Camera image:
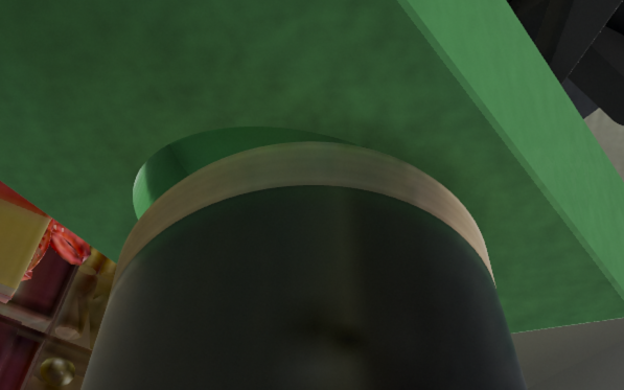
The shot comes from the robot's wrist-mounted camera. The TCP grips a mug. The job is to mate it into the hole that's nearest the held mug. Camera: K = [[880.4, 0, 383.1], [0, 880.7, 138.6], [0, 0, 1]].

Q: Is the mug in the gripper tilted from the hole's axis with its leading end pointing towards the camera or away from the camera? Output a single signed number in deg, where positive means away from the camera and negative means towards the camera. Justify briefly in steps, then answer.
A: If it were straight, the mug would be seen about 62° from end-on
It's seen about 43° from end-on
Its rear end leans 62 - 43 = 19° towards the camera, so its leading end points away from the camera
Answer: 19
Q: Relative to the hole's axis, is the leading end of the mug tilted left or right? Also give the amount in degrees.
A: 9° left
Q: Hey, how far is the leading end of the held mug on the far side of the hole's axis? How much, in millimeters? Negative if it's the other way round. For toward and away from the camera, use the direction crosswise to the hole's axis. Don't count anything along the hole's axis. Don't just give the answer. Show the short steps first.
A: Leading end at (305, 285), hole at (300, 236)
Gap along the axis ≈ 19.4 mm
Pushed straight in, it lands at (323, 210)
Its miss has a component of 30.9 px towards the camera
Scale that way ≈ 2.31 px/mm
Offset = 30.9 / 2.31 = 13.4 mm
Answer: -13.4
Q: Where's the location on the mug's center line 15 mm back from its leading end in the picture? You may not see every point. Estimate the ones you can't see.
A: (305, 337)
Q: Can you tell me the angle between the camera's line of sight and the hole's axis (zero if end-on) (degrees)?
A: 59
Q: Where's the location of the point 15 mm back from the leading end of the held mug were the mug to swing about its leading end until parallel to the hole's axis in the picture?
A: (289, 350)
